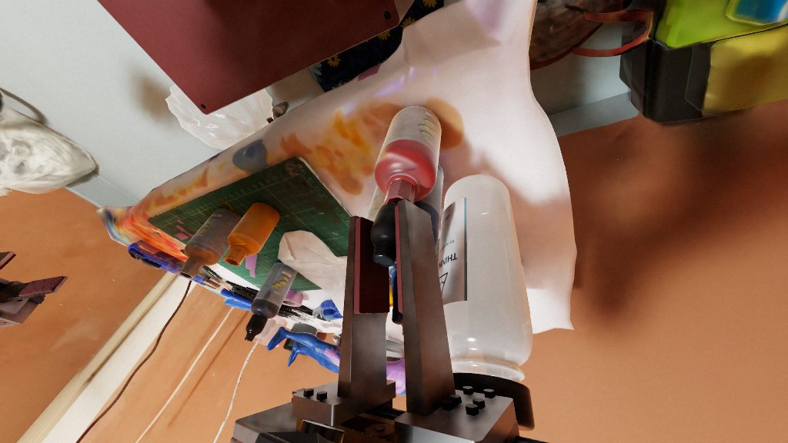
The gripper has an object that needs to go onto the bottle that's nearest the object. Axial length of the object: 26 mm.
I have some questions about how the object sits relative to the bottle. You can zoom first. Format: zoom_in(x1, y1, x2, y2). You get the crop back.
zoom_in(370, 180, 470, 280)
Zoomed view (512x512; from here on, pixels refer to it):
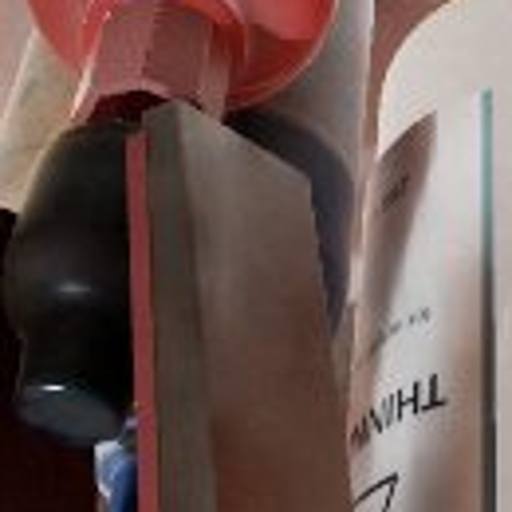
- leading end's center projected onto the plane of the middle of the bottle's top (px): x=142, y=145
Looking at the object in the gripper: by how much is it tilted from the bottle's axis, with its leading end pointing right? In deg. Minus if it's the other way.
1
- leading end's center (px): x=132, y=186
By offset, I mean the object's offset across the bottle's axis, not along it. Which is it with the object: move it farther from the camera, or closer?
Move it closer to the camera, 2 mm.
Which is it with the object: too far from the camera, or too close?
Too far from the camera, 2 mm.
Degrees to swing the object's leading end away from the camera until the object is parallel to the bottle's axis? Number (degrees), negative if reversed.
2
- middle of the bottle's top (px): x=142, y=132
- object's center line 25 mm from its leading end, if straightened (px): x=81, y=405
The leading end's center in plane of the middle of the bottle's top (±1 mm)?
no
